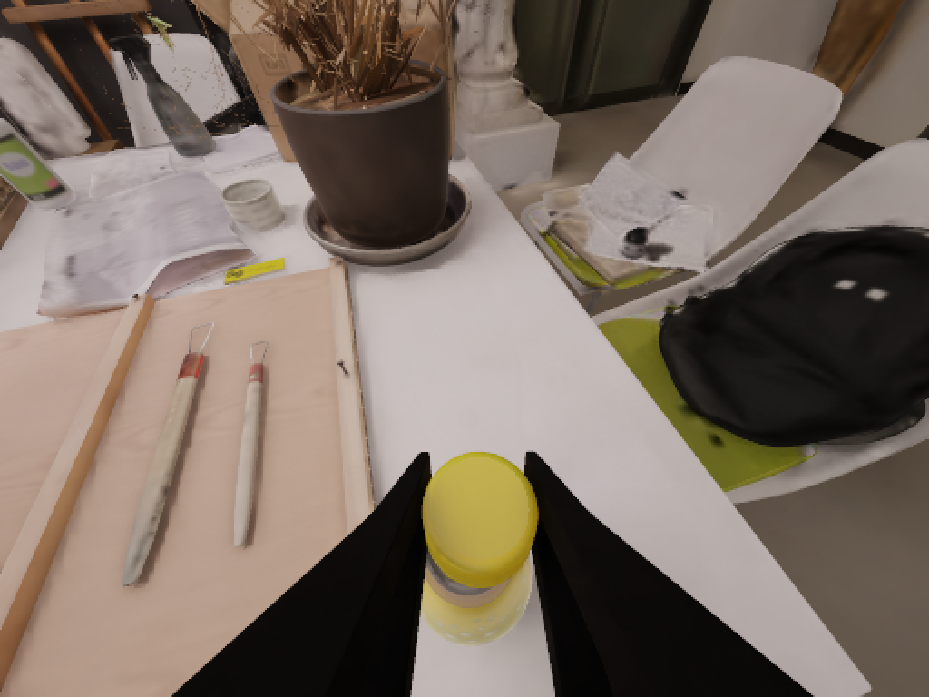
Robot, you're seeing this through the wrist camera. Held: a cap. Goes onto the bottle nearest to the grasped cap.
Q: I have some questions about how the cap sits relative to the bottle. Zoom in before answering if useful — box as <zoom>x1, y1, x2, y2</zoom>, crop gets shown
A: <zoom>380, 410, 610, 640</zoom>
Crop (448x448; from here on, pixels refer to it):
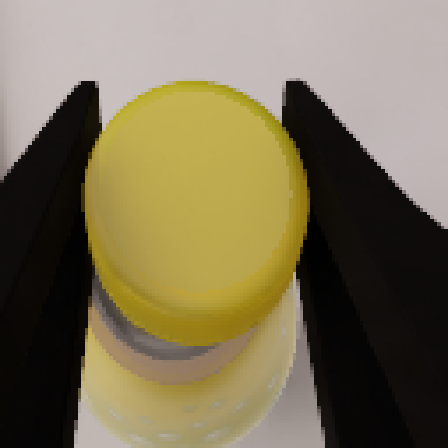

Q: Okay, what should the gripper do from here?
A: Tilt the cap's top 5° toward the bottom of the picture, pivoting on its bottom. Shift the cap 3.4 mm to the left and 3.4 mm toward the bottom of the picture. Then push it straight on.
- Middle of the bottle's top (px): [171, 249]
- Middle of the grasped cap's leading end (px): [194, 220]
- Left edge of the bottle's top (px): [86, 249]
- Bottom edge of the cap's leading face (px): [197, 347]
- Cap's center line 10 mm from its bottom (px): [194, 200]
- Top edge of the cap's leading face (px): [191, 118]
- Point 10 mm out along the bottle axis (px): [170, 238]
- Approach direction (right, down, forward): [0.02, 0.61, 0.79]
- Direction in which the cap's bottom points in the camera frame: [0.02, 0.67, 0.74]

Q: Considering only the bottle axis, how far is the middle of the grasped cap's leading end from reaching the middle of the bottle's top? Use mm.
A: Hard to tell when looking along the axis: roughly 0 to 8 mm. A look from the side would settle it.
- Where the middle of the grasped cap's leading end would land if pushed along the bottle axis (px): [193, 224]
